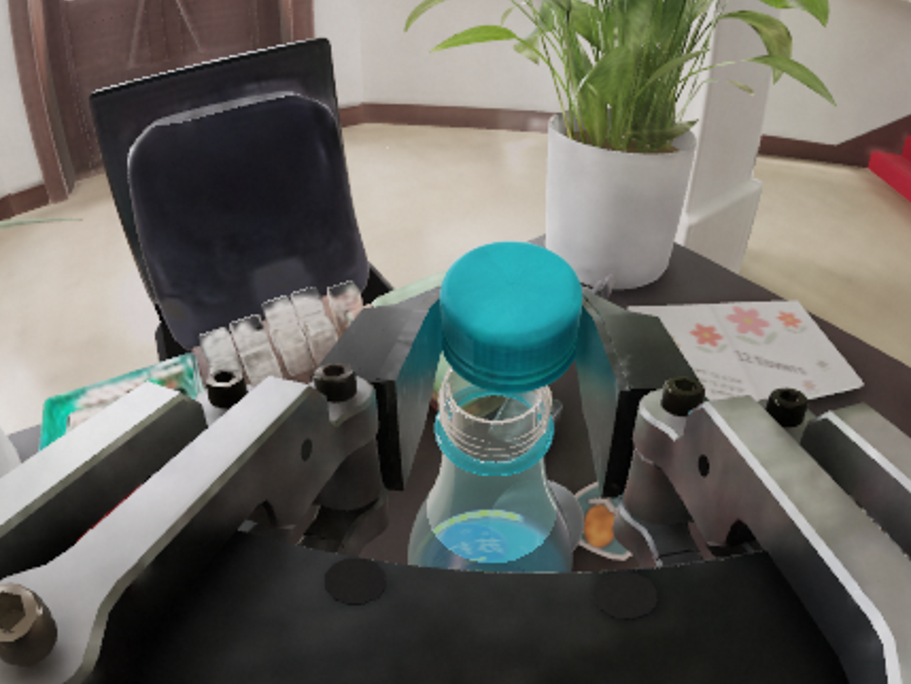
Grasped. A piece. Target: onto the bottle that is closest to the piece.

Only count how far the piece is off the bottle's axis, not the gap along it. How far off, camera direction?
9 mm too far from the camera.
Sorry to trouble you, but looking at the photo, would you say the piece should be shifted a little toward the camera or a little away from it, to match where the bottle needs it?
toward
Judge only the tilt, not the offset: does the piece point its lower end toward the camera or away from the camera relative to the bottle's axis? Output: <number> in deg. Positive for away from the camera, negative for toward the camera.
11
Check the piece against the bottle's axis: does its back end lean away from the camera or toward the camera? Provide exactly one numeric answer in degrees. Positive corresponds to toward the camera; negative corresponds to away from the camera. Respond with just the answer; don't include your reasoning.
11
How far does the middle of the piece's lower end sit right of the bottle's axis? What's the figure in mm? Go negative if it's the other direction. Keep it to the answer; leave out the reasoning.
3
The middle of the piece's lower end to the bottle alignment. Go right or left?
left
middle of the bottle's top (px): (495, 385)
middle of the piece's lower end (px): (509, 335)
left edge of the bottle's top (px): (442, 382)
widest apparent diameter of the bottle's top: 106 px
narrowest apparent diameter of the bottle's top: 77 px
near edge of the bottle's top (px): (493, 427)
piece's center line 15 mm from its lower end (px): (511, 292)
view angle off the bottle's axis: 42°
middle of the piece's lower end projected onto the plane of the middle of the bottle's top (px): (508, 359)
